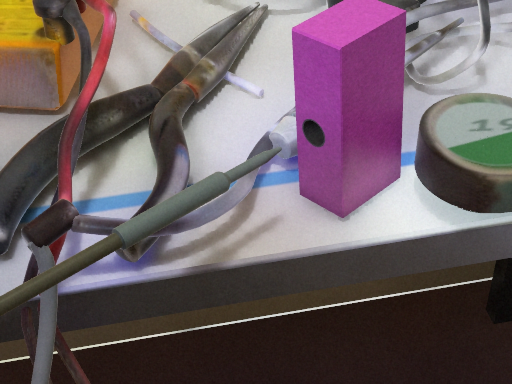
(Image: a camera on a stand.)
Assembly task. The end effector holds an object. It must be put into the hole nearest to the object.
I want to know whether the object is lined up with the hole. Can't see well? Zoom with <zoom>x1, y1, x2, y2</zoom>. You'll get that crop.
<zoom>210, 110, 360, 260</zoom>
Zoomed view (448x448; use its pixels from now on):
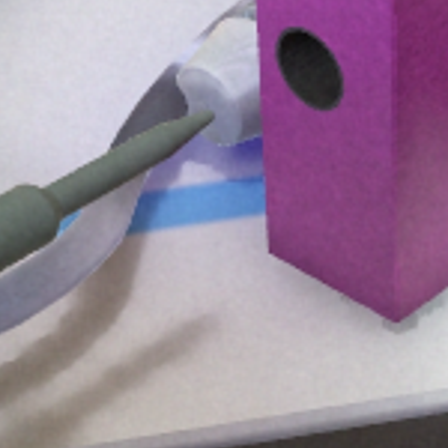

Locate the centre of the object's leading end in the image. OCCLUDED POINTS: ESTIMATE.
(211, 114)

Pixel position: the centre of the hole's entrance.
(309, 69)

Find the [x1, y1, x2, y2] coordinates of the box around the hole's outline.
[279, 30, 340, 106]

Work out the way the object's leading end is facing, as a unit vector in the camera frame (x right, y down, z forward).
[0.73, -0.43, 0.53]

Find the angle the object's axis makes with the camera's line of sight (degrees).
55

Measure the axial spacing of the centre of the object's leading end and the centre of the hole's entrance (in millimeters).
12

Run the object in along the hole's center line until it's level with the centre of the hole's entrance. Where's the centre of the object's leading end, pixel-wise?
(283, 69)

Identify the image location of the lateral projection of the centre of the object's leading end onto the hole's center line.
(236, 114)

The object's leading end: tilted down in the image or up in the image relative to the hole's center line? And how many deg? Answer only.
2 degrees down

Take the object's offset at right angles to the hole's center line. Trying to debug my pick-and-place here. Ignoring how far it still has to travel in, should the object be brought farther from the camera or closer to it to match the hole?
Closer

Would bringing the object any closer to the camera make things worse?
No
